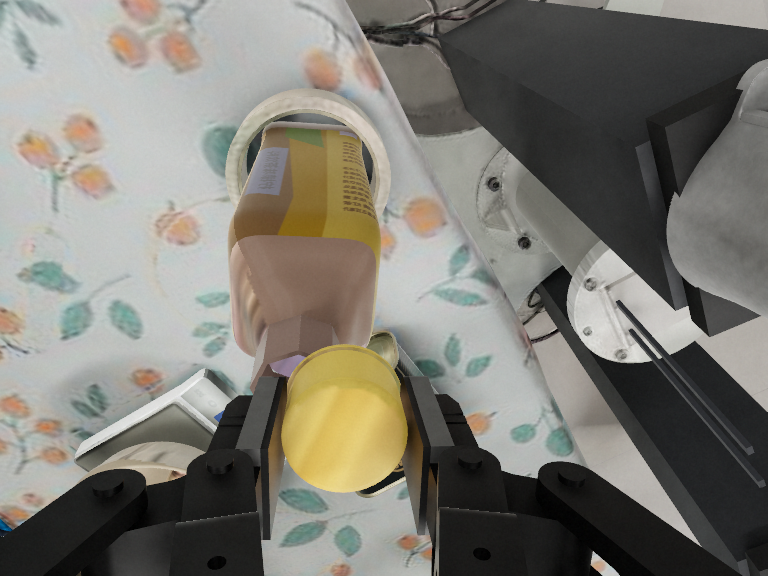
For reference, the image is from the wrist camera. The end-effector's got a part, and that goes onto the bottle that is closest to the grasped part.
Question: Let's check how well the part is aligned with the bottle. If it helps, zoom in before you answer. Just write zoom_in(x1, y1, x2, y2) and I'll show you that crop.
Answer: zoom_in(230, 296, 510, 576)
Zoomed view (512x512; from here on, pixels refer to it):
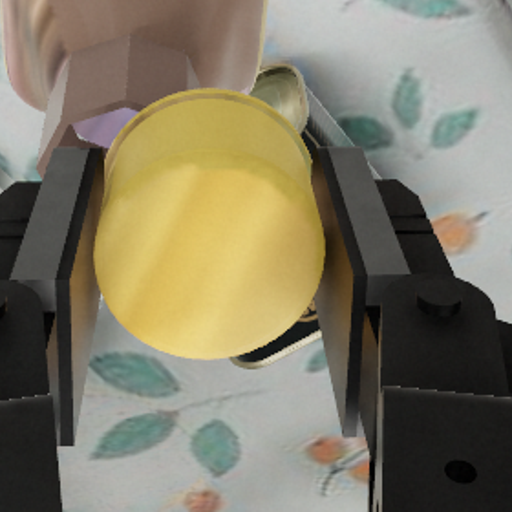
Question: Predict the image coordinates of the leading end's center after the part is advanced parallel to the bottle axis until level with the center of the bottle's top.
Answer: (207, 164)
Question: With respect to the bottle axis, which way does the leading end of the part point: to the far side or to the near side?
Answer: far side
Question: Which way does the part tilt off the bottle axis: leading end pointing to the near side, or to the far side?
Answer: far side
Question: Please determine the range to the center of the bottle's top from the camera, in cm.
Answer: 16.3 cm
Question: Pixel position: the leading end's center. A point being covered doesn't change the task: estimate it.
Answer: (208, 188)
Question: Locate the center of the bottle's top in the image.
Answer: (124, 170)
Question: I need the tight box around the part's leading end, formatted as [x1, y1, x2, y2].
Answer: [99, 87, 314, 285]
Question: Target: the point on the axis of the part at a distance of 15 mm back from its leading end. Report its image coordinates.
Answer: (209, 236)
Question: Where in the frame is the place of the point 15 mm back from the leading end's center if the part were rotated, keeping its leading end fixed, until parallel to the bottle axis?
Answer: (211, 260)
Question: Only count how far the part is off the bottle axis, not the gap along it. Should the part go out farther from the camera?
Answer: Yes
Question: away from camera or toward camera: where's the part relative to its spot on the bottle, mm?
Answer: toward camera, 1 mm
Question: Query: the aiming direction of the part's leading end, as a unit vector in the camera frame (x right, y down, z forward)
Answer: [-0.08, -0.24, 0.97]
